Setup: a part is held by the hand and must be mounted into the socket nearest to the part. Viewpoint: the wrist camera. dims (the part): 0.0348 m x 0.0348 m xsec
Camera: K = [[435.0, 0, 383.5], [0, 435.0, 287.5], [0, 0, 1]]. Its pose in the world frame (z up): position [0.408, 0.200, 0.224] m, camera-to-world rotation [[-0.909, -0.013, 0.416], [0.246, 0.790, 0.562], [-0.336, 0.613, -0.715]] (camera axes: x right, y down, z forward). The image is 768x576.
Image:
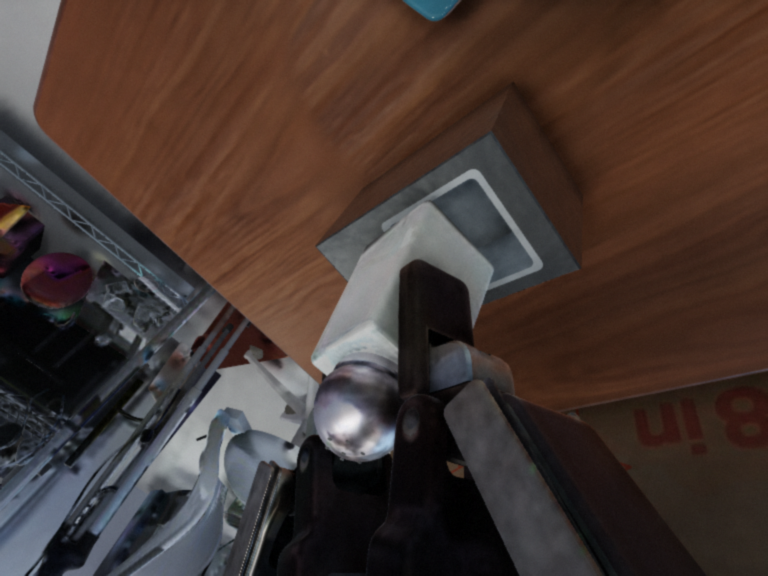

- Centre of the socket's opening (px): (458, 245)
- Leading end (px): (428, 256)
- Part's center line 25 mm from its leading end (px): (409, 301)
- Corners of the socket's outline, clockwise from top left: (387, 227), (473, 175), (536, 264), (447, 300)
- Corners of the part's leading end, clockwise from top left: (365, 245), (430, 195), (497, 267), (426, 305)
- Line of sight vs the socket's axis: 35°
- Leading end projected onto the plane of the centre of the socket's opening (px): (431, 250)
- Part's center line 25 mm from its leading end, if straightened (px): (407, 299)
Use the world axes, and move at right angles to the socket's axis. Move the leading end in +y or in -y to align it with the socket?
-y
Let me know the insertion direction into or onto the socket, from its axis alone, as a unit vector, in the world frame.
[0.00, 0.00, -1.00]
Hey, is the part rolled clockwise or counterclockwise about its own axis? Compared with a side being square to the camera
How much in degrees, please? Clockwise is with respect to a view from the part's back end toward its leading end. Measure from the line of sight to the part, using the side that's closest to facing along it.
28° clockwise
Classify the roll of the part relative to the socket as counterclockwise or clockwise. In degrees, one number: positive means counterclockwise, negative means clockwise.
6
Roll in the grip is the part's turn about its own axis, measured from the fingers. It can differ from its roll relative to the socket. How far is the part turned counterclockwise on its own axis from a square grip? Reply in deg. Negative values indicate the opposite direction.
-1
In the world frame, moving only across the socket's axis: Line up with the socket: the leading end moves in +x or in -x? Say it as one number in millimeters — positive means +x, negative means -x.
-11
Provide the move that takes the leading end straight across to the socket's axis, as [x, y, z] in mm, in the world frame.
[-10.6, -1.6, 0.0]
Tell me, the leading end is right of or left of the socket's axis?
Left
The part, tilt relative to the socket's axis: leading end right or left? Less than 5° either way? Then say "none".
none
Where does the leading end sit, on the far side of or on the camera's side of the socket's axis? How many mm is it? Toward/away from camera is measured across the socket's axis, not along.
7 mm to the far side
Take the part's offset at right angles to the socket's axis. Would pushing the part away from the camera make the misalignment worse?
Yes
